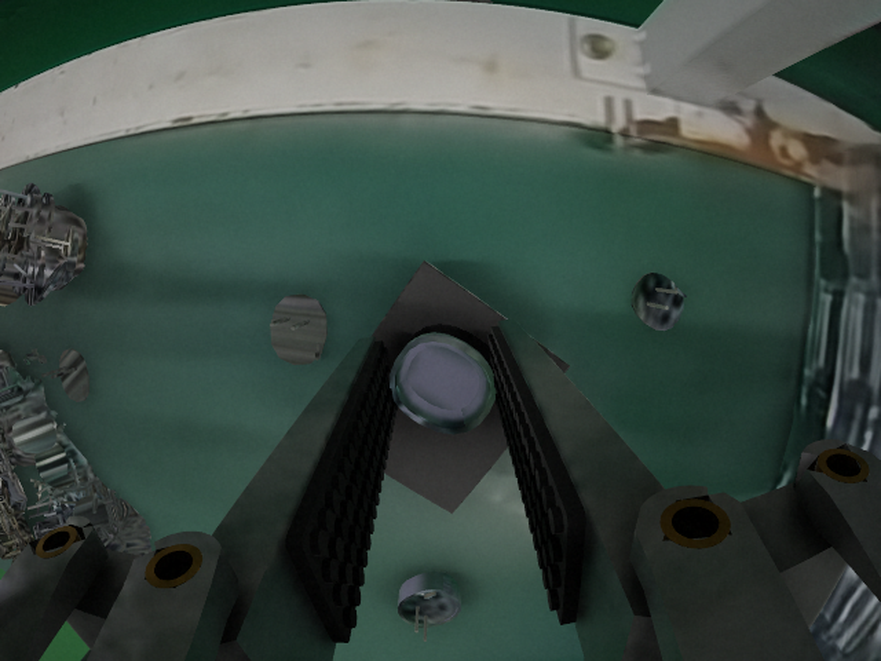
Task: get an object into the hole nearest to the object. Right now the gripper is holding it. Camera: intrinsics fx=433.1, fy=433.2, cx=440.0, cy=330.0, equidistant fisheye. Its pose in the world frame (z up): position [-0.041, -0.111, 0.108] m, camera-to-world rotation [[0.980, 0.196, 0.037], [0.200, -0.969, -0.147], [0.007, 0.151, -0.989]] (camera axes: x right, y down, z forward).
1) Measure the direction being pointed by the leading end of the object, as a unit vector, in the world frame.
[0.05, -0.07, -1.00]
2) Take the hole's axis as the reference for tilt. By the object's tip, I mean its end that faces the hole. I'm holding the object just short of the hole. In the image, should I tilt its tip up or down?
Up
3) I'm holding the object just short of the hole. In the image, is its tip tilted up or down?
Down
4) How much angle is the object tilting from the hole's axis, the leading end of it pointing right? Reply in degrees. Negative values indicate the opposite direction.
2
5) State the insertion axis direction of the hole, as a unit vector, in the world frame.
[0.00, 0.00, -1.00]
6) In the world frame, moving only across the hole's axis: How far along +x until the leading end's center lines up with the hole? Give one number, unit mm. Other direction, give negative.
1
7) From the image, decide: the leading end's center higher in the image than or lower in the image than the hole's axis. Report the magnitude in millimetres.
Lower, 1 mm
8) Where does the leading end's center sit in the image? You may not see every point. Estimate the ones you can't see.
(443, 377)
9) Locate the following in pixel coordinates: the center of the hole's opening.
(449, 371)
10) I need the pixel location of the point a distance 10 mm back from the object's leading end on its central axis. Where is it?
(443, 384)
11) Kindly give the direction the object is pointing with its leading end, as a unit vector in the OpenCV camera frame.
[0.02, -0.07, 1.00]
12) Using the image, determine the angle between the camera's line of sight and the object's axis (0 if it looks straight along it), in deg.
10°
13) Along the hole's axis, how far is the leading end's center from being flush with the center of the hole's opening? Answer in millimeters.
Can't tell exactly from nearly end-on: roughly 0 to 8 mm. A side view would settle it.
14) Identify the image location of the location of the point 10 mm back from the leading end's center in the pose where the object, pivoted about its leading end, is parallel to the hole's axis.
(444, 387)
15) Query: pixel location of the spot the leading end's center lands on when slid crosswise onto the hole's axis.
(449, 375)
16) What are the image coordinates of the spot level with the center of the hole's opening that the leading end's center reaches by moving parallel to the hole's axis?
(443, 373)
